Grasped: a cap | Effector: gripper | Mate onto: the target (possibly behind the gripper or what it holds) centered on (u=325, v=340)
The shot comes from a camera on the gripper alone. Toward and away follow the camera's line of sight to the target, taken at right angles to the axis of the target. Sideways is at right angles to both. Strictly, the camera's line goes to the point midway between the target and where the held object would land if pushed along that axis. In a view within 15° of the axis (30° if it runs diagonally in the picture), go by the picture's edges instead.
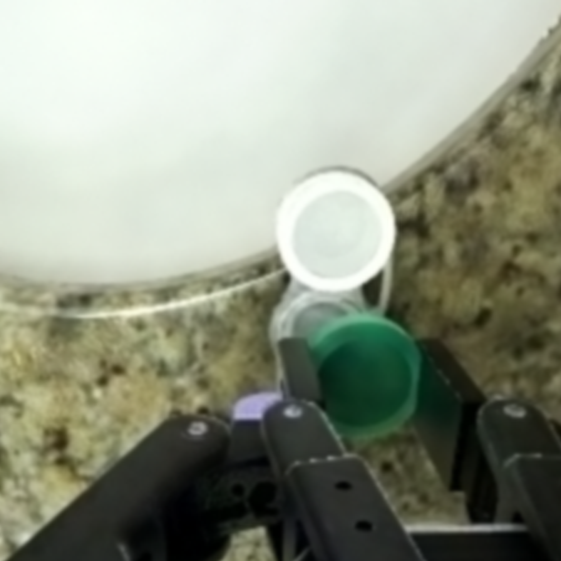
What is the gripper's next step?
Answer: Tilt the cap's tail end 2° to the far side, pivoting on its leading end. Shift the cap 4.9 mm left and 2.5 mm to the near side. Then push it straight on.
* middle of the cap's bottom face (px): [356, 370]
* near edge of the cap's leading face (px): [336, 317]
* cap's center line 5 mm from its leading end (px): [360, 377]
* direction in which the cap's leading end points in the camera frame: [0.03, -0.35, 0.94]
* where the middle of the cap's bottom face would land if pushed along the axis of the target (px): [345, 342]
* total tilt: 3°
